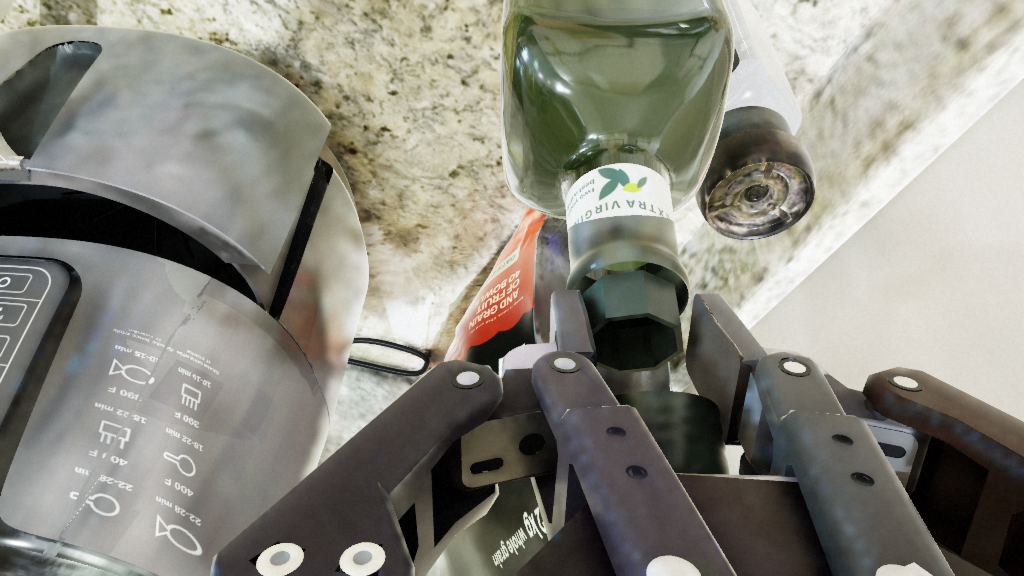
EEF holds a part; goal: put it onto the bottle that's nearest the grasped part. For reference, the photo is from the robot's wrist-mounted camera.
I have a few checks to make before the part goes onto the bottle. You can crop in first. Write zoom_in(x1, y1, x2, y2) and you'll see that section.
zoom_in(510, 260, 760, 510)
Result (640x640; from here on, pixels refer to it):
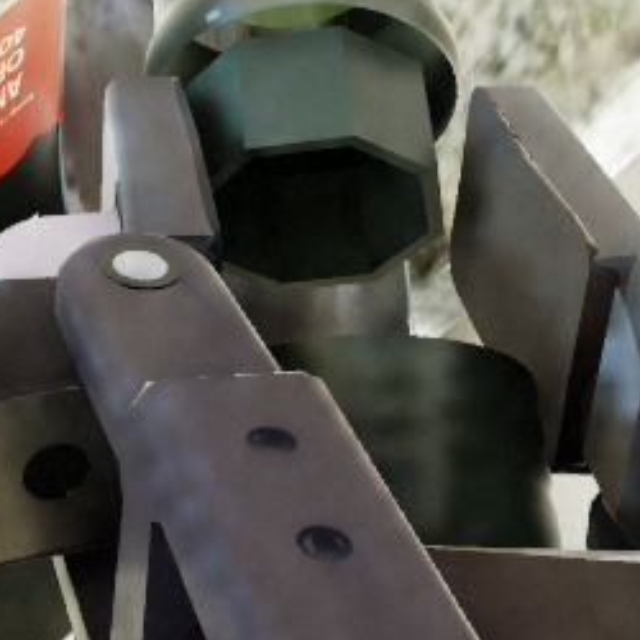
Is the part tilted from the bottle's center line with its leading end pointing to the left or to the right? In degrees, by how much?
1 degree right
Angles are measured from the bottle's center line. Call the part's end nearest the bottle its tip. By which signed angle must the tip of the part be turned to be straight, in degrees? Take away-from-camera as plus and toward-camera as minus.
+11°
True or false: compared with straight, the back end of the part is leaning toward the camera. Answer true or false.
false
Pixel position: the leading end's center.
[354, 398]
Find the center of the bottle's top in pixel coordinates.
[314, 218]
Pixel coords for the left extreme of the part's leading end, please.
[178, 408]
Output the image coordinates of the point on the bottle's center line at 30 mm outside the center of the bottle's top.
[345, 507]
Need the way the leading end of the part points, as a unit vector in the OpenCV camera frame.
[0.01, -0.87, 0.50]
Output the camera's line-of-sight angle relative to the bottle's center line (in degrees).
55
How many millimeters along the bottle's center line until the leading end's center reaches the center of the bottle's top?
20 mm
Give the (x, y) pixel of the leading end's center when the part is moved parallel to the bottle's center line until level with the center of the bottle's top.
[333, 217]
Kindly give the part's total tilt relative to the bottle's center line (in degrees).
11
